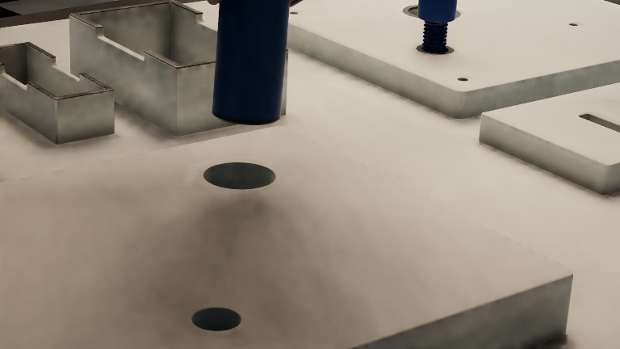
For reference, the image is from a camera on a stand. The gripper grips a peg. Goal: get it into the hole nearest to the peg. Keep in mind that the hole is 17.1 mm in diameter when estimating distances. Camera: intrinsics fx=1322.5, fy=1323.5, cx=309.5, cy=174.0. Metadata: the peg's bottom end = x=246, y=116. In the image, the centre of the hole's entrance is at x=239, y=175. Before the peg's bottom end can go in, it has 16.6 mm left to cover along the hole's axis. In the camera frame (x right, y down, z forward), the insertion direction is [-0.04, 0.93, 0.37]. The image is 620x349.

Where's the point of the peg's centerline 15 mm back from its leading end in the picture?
x=250, y=53
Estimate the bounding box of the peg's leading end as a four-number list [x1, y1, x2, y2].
[212, 107, 280, 125]
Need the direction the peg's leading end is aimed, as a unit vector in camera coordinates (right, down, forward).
[-0.09, 0.95, 0.29]
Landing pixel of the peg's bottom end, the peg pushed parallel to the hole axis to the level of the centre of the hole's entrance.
x=244, y=183
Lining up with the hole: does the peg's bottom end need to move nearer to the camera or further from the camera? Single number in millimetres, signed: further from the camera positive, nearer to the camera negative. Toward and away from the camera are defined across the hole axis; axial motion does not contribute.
5
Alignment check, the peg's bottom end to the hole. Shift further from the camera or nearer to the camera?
further
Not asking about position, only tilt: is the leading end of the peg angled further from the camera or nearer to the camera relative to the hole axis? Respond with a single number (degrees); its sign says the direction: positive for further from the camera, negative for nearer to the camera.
-4.7
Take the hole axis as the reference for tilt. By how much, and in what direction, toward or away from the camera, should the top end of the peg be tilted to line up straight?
4.7° toward the camera
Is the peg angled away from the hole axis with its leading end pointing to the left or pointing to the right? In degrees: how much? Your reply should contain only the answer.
2.6° left
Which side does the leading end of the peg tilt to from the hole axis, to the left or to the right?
left
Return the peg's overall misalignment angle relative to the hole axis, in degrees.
5.4
